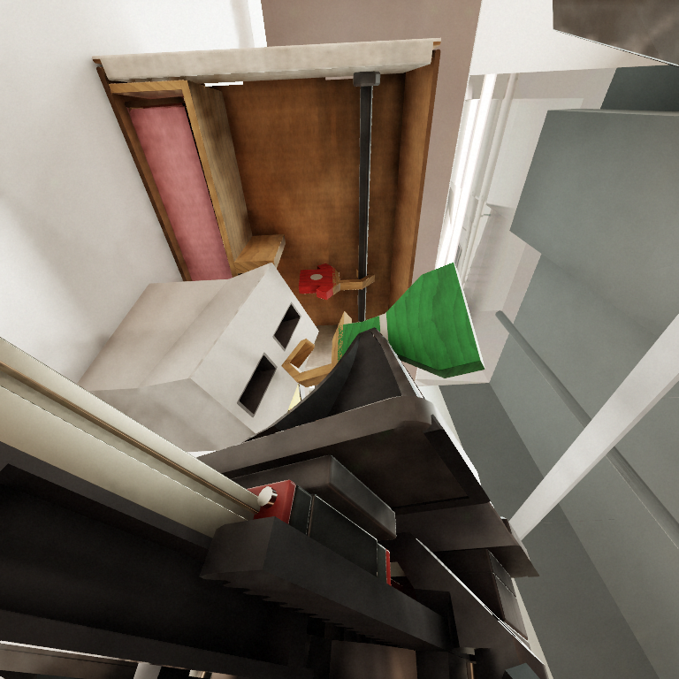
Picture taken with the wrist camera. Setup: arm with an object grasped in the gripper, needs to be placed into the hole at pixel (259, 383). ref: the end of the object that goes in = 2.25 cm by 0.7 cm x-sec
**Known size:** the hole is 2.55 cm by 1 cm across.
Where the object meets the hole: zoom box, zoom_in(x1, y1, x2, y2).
zoom_in(160, 200, 450, 490)
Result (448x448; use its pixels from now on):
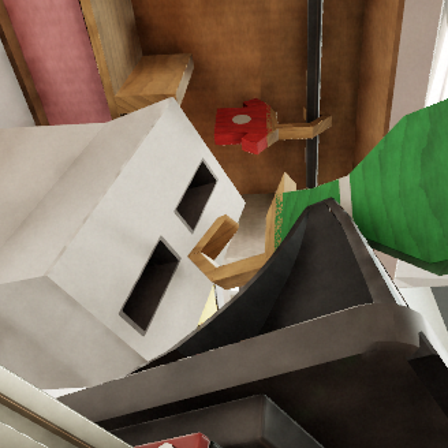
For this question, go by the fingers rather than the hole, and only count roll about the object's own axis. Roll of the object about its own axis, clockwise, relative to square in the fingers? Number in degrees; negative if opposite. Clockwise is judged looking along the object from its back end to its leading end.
-15
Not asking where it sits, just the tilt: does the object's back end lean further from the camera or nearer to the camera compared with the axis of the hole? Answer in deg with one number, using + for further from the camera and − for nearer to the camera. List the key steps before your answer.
Leading end at (194, 260)
50 mm back along its center line: (337, 215)
If it were straight, that would be at (342, 234)
The difference has a component of 1.1 px nearer to the camera
At about 1.32 px/mm, that's 1.1 / 1.32 = 0.8 mm
Its back end leans asin(0.8 / 50) = 1° that way, so its leading end points further from the camera
=> -1
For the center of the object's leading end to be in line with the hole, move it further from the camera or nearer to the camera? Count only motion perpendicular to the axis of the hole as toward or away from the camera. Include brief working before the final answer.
Leading end at (194, 260), hole at (152, 283)
Gap along the axis ≈ 3.1 mm
Pushed straight in, it lands at (186, 261)
Its miss has a component of 36.5 px further from the camera
Scale that way ≈ 2.26 px/mm
Offset = 36.5 / 2.26 = 16.2 mm
=> Nearer
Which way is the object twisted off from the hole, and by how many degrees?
Counterclockwise, 15°
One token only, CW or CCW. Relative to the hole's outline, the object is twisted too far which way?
CCW
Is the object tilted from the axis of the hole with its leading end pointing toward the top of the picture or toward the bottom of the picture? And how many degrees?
Down, 6°
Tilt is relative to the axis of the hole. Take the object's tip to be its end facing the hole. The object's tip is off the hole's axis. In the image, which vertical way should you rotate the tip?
Up
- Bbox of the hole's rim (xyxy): [121, 239, 179, 331]
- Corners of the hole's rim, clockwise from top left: (160, 239), (179, 260), (145, 331), (121, 310)
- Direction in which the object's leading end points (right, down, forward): [-0.84, 0.29, 0.47]
